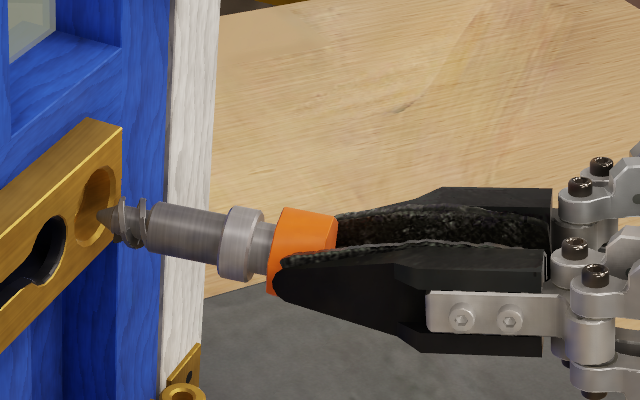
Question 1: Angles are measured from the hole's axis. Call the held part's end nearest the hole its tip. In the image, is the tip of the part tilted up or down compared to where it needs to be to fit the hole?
down

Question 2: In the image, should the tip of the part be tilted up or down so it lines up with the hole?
up

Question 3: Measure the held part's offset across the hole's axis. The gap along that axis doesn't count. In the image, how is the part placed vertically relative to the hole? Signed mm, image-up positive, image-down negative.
-1.9 mm

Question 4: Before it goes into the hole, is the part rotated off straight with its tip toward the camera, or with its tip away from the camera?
It's rotated with its tip toward the camera.

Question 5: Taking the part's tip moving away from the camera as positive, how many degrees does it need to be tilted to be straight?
7.7°
